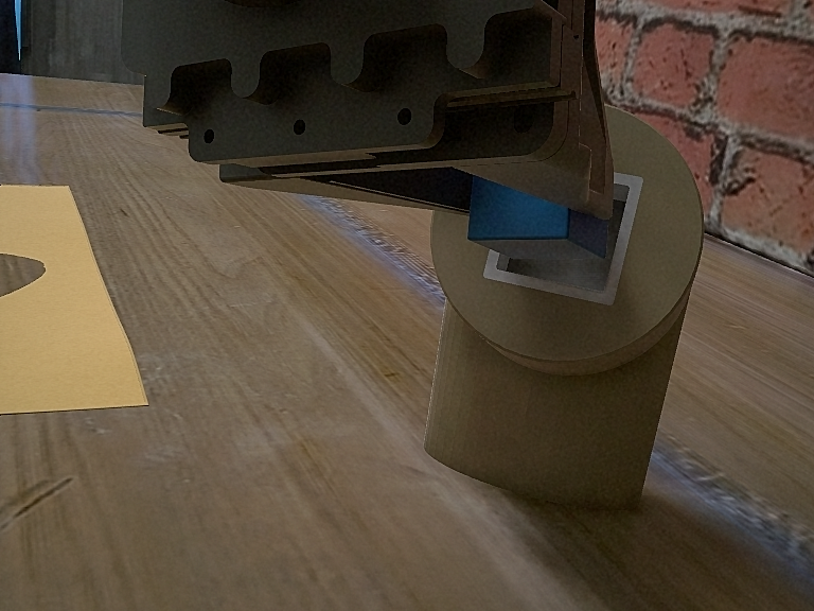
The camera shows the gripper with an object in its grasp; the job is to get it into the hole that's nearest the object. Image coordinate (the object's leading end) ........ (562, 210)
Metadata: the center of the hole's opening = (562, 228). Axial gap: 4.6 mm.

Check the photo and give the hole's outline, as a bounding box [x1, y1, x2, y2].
[495, 166, 630, 292]
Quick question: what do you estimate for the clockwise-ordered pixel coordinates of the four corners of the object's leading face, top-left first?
(520, 163), (614, 158), (606, 259), (512, 259)
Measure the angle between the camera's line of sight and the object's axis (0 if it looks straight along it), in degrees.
26
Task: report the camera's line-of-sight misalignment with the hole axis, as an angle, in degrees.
15
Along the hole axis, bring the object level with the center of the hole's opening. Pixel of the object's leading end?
(563, 214)
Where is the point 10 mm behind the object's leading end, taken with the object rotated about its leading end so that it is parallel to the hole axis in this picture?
(558, 198)
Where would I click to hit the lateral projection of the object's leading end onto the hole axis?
(560, 223)
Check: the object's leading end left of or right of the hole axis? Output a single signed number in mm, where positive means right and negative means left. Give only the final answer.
1
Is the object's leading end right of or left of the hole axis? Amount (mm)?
1 mm right
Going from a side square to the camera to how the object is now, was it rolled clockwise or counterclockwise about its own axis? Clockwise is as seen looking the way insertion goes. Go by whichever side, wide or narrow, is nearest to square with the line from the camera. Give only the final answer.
Counterclockwise
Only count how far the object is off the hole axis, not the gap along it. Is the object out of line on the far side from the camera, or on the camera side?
On the far side from the camera, 3 mm.
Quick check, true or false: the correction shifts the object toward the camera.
True
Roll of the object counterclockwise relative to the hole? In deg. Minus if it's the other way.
9
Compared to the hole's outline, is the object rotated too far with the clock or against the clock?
against
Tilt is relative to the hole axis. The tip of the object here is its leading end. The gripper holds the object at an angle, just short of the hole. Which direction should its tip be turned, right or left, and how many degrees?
Left, 18 degrees
